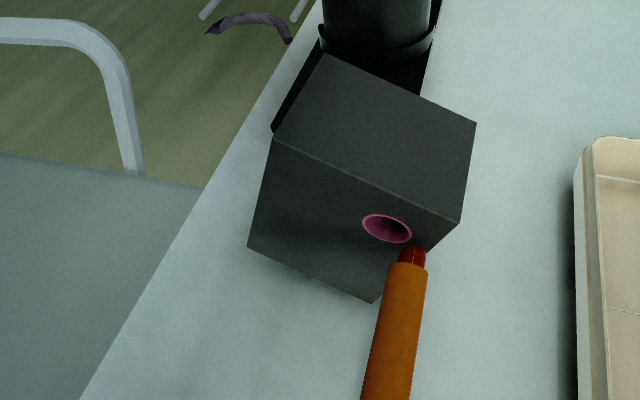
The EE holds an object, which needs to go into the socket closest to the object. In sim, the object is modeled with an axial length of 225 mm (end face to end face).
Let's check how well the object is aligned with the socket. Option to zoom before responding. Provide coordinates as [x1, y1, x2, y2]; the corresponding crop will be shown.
[330, 190, 520, 380]
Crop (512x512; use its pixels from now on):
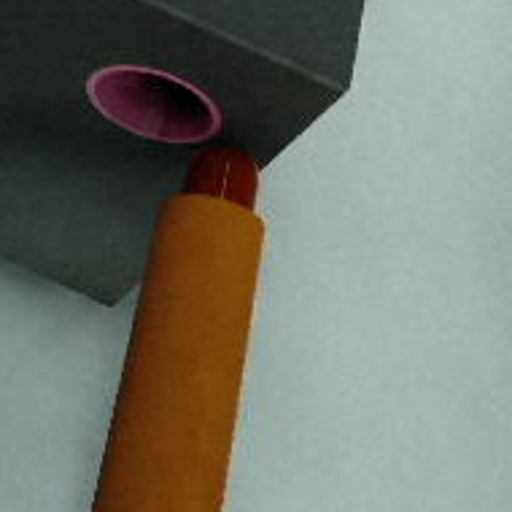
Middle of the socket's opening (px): [152, 105]
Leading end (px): [226, 155]
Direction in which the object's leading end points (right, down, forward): [0.30, -0.74, 0.60]
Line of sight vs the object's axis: 55.7°
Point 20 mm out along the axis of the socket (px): [100, 278]
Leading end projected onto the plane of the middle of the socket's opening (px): [228, 147]

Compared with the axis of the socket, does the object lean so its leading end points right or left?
Left

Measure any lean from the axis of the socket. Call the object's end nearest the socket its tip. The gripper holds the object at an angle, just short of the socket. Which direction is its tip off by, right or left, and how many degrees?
Left, 2.0 degrees

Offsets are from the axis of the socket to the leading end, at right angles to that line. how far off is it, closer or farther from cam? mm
farther, 3.5 mm

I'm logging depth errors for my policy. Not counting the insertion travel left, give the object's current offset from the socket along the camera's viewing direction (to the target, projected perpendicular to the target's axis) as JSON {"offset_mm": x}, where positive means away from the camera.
{"offset_mm": 3.5}
